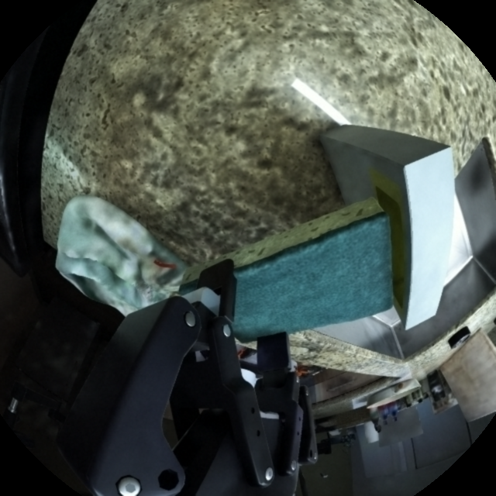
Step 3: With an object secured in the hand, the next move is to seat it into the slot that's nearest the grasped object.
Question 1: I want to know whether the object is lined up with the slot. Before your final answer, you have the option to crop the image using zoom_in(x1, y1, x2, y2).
zoom_in(120, 100, 420, 400)
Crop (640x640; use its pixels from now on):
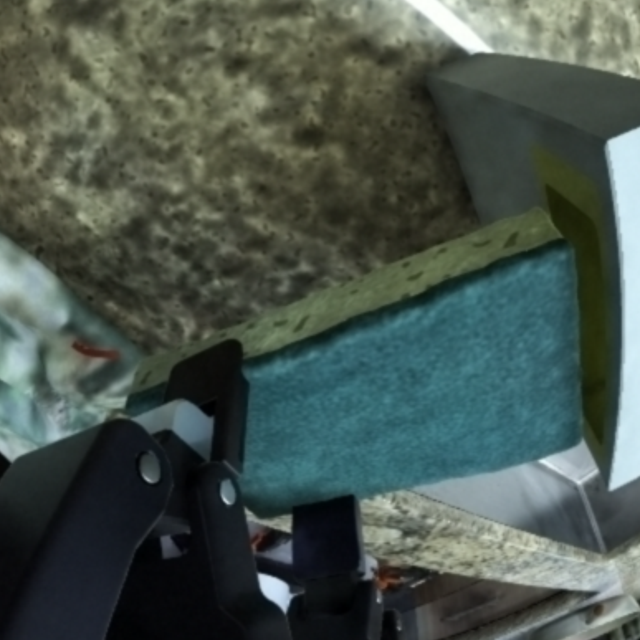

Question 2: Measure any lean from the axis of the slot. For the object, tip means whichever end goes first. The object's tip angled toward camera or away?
toward

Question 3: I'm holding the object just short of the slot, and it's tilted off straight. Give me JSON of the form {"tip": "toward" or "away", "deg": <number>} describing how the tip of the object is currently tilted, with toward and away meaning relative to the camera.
{"tip": "toward", "deg": 4}

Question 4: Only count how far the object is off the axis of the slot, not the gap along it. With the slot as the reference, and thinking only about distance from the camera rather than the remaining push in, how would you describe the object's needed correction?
Closer to the camera

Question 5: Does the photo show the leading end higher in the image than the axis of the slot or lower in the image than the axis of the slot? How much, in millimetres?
lower, 0.5 mm

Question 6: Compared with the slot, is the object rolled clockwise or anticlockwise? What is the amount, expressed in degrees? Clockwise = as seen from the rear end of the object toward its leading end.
0°
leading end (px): x=574, y=338
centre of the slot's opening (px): x=583, y=332
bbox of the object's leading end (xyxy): [544, 209, 587, 429]
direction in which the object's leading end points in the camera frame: [0.85, -0.33, -0.41]
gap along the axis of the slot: 2.0 mm
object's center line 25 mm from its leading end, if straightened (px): x=488, y=377
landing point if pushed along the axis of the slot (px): x=581, y=335
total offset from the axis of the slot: 3.3 mm
